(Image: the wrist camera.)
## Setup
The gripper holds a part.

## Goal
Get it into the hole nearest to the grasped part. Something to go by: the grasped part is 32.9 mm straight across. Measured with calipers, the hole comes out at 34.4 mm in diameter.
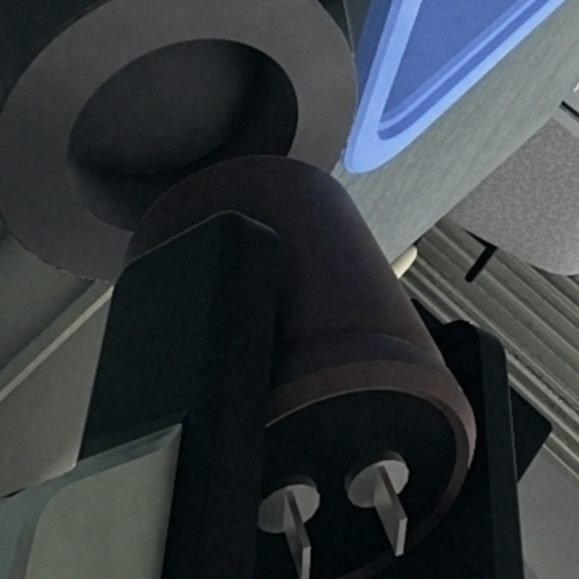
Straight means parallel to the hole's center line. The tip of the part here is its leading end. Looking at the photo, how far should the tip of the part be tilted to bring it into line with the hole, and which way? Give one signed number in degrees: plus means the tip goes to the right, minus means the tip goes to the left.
-4°
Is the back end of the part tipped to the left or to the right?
left
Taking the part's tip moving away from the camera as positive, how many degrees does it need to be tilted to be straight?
-7°
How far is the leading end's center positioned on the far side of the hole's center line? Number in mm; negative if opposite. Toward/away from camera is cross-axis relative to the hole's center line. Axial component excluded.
7.4
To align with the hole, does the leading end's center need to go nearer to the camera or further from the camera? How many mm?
nearer, 7.4 mm
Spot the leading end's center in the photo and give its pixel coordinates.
[243, 254]
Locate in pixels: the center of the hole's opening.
[188, 141]
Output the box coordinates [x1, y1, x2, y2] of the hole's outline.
[66, 38, 297, 233]
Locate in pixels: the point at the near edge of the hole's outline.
[145, 53]
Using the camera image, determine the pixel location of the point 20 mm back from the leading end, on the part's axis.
[283, 361]
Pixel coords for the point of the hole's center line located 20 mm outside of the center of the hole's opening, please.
[233, 232]
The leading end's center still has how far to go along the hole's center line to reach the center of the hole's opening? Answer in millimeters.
17.6 mm
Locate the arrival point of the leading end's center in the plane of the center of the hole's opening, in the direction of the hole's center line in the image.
[204, 174]
